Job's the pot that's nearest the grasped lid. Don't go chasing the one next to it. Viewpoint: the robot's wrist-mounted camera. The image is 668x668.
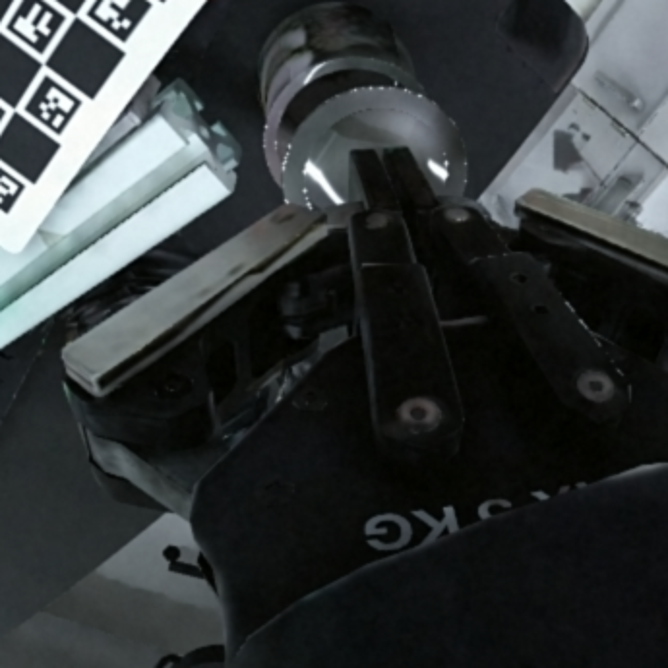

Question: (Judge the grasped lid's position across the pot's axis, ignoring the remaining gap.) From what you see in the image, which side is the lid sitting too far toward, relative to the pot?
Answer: The right

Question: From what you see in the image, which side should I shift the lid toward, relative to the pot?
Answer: The left

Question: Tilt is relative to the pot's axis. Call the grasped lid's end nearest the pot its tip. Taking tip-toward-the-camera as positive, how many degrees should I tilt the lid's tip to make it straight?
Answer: 4 degrees

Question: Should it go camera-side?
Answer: Yes.
